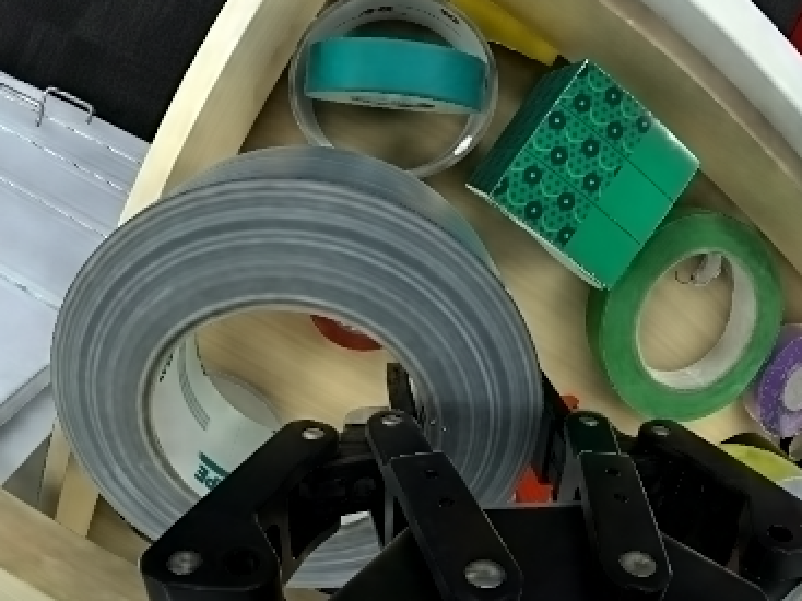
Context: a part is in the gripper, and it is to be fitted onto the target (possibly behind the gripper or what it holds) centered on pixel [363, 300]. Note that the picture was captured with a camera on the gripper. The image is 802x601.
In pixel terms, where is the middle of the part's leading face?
(304, 349)
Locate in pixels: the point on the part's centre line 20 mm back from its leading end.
(297, 381)
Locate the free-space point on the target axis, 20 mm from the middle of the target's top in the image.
(361, 313)
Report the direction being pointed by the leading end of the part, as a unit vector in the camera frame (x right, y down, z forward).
[-0.03, -0.52, 0.85]
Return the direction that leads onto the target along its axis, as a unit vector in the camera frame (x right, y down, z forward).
[0.00, -0.41, 0.91]
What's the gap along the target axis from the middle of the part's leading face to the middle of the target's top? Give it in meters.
Hard to tell at this size: about 0.053 to 0.080 m. A closer look would help.
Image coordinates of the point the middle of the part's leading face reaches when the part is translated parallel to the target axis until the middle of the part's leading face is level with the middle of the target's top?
(327, 289)
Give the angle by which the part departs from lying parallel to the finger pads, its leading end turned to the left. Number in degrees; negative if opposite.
0
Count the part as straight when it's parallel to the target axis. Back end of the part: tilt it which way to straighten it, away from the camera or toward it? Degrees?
Toward the camera, 7°
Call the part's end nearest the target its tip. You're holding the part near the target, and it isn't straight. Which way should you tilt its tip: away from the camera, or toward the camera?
away
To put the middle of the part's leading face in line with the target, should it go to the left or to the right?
right
